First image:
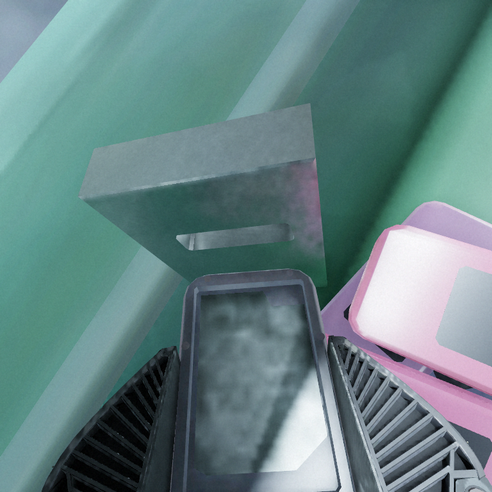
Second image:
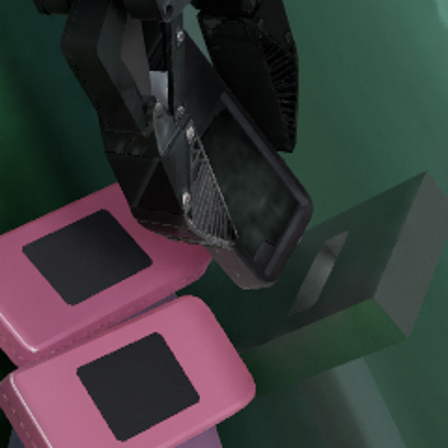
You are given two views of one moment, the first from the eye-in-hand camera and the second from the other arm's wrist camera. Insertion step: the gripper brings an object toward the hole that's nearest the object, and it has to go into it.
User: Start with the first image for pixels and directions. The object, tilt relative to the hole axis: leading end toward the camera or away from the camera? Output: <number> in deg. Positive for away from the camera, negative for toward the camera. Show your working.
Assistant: If it were straight, the object would be seen about 70° from end-on
It's seen about 60° from end-on
Its back end leans 70 - 60 = 10° toward the camera, so its leading end points away from the camera
So: +10
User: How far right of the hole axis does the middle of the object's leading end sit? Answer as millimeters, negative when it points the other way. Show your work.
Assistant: Leading end at (248, 277), hole at (234, 238)
Gap along the axis ≈ 19.5 mm
Pushed straight in, it lands at (249, 238)
Its miss has a component of 15.5 px right
Scale that way ≈ 2.12 px/mm
Offset = 15.5 / 2.12 = 7.3 mm
So: +7.3
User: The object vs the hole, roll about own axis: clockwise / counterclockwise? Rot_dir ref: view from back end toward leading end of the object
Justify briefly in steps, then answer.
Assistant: Across its leading end, its midline runs from (198, 281) to (298, 273)
Matched to the hole, that would run from (201, 286) to (298, 268)
So it's rolled about 12° clockwise
So: clockwise
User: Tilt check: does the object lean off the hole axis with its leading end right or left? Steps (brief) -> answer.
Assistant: Leading end at (248, 277)
50 mm back along its center line: (256, 404)
If it were straight, that would be at (245, 405)
The difference has a component of 10.2 px right
At about 2.81 px/mm, that's 10.2 / 2.81 = 3.6 mm
Its back end leans asin(3.6 / 50) = 4° that way, so its leading end points left
So: left
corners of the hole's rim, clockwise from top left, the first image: (172, 235), (290, 222), (295, 240), (188, 250)
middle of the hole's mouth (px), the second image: (319, 272)
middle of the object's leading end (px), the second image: (284, 252)
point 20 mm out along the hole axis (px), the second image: (291, 240)
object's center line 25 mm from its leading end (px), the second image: (253, 213)
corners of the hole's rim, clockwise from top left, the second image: (322, 242), (350, 228), (315, 305), (286, 317)
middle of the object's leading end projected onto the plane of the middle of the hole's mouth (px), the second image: (311, 283)
